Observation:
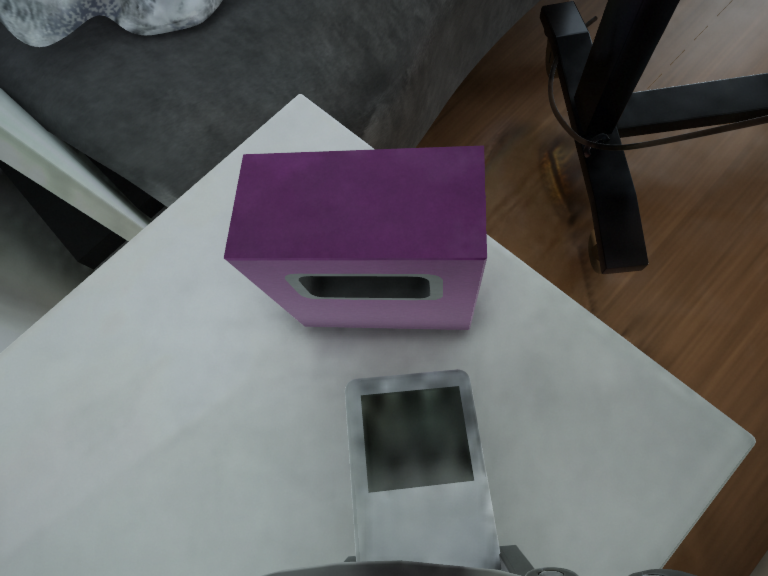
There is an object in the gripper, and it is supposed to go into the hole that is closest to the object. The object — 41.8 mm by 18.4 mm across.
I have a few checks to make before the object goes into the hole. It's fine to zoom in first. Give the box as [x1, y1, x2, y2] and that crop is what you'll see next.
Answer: [150, 110, 600, 560]
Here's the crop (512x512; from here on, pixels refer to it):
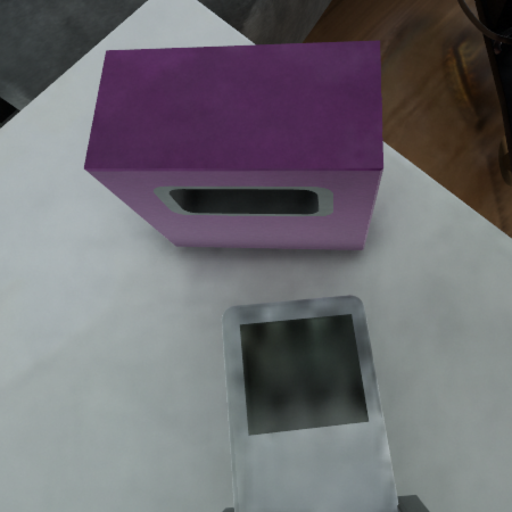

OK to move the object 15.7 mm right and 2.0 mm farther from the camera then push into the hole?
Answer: Not yet. That move goes the wrong way. Swing the object's rear end 9 deg left and 2 deg farther from the camera, pivoting on its leading end. Turn it 10 deg counterclockwise, as seen from its rear end. Shift the object 15.7 mm left and 2.0 mm farther from the camera. Then push it straight in.

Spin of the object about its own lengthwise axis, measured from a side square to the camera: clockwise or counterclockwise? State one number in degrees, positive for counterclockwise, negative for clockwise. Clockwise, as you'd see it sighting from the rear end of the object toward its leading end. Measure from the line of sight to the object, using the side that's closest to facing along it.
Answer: -7

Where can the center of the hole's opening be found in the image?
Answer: (245, 202)

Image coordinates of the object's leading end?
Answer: (290, 303)

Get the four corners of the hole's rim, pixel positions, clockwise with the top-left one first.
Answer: (164, 188), (317, 189), (319, 214), (185, 213)

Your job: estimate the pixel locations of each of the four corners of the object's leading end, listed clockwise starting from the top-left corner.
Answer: (223, 304), (361, 292), (349, 302), (224, 314)

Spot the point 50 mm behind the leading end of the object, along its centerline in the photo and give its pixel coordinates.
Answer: (312, 492)

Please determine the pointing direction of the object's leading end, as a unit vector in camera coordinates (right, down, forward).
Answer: [-0.10, -0.93, 0.36]

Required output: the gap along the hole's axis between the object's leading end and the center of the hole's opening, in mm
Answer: 32.2 mm

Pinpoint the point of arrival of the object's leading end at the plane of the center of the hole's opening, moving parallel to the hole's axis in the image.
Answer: (294, 202)
